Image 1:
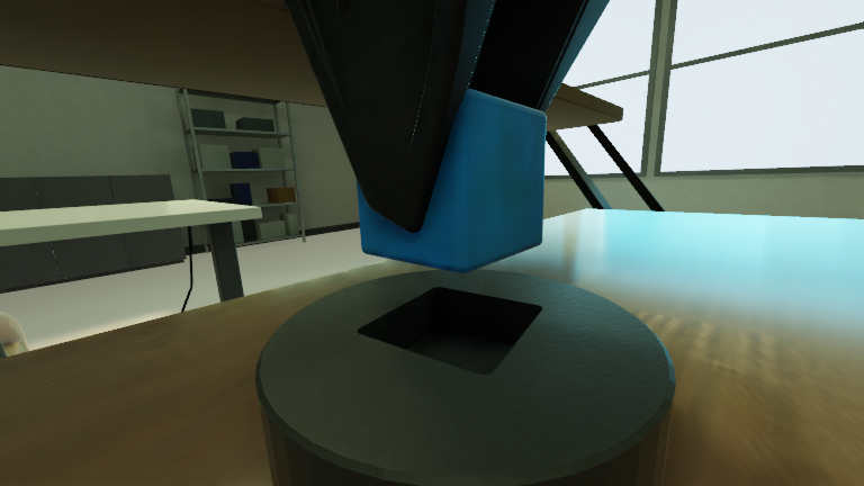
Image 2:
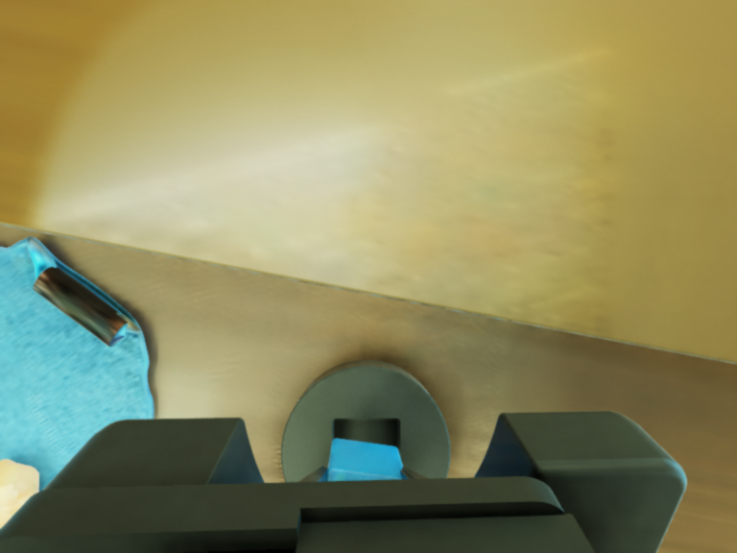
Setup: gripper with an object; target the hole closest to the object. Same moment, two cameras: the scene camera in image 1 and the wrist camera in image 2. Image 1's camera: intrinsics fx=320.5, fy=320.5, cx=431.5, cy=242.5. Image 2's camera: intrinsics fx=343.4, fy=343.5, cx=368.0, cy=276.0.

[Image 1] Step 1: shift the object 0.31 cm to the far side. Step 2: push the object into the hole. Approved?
Not yet. Roll the object 9° counterclockwise, as seen from its back end. Then make that move, and slide it straight in.
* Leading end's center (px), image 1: [453, 249]
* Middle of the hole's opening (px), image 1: [454, 318]
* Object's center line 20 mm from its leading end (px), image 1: [451, 156]
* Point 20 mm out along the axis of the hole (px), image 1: [452, 236]
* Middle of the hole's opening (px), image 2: [366, 452]
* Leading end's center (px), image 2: [360, 473]
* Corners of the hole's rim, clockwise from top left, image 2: [331, 418], [400, 418], [400, 486], [331, 487]
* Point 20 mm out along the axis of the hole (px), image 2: [366, 472]
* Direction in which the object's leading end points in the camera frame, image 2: [-0.04, 0.07, 1.00]
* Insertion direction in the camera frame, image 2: [-0.02, 0.07, 1.00]
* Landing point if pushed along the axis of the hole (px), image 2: [360, 455]
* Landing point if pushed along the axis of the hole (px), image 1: [455, 324]
